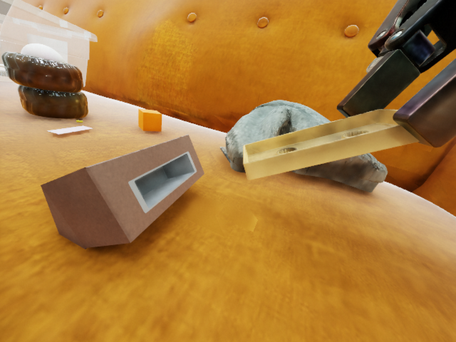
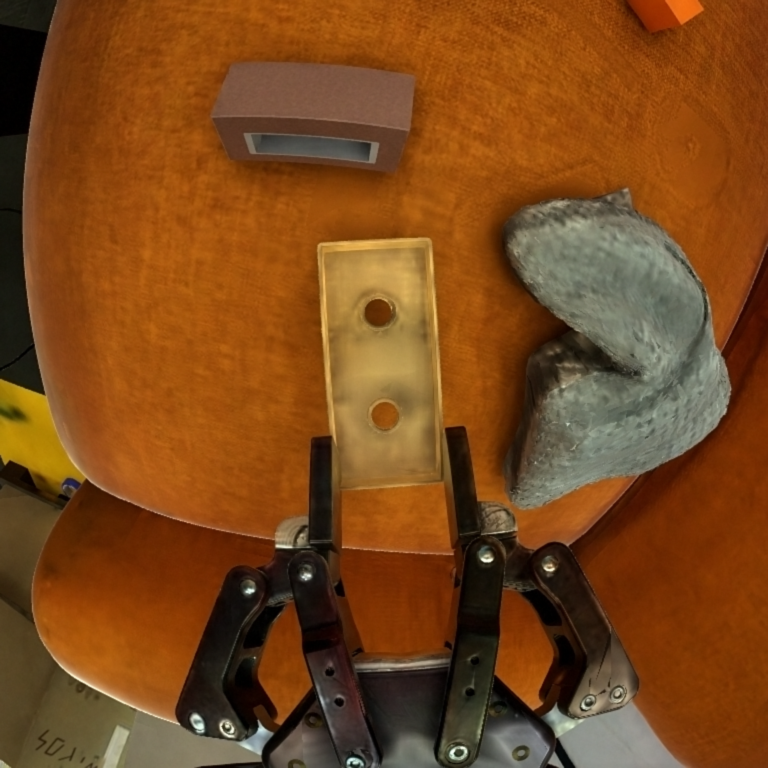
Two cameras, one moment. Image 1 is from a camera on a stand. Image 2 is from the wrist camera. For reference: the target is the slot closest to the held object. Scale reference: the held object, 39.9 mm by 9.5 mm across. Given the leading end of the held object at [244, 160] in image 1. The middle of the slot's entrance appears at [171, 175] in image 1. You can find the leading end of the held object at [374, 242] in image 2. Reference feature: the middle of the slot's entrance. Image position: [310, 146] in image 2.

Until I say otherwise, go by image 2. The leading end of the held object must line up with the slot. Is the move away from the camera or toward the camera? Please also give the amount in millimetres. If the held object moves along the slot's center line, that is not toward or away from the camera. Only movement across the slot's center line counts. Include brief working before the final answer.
Image 2: leading end at [374, 242], slot at [310, 146]
Image 1: leading end at [244, 160], slot at [171, 175]
Let g be the gap along the axis, d the offset away from image 2's camera, and s the offset to the right in image 2
s ≈ 28.0 mm
In image 2 it looks 29.6 mm out along the axis: 0.83 g + 0.56 d - 0.06 s = 29.6
In image 1 it looks 3.3 mm across the axis (down is positive): 0.99 d - 0.16 s = 3.3
Solving: g = 32.4 mm, d = 7.9 mm
Answer: 7.9 mm toward

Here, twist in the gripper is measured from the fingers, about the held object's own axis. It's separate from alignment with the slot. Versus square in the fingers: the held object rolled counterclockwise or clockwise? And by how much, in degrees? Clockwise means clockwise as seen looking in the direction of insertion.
3 degrees clockwise

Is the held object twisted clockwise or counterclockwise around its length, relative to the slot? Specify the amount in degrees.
4 degrees counterclockwise

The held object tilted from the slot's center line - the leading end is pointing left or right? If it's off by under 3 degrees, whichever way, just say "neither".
left

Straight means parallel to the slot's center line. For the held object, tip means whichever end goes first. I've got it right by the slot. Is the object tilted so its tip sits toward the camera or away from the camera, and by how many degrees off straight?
Tip toward the camera, 3°
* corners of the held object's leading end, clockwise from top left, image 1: [243, 145], [246, 157], [247, 180], [242, 164]
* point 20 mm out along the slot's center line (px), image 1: [204, 165]
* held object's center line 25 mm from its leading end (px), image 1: [286, 149]
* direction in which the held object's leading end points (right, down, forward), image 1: [-0.96, 0.23, 0.18]
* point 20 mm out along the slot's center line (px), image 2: [301, 192]
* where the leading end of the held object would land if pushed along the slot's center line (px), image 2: [383, 167]
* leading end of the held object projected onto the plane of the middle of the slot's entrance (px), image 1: [200, 172]

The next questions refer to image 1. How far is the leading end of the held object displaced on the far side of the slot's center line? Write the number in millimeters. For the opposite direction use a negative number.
28.9

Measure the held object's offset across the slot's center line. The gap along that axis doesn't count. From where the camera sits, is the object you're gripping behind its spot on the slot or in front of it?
Behind
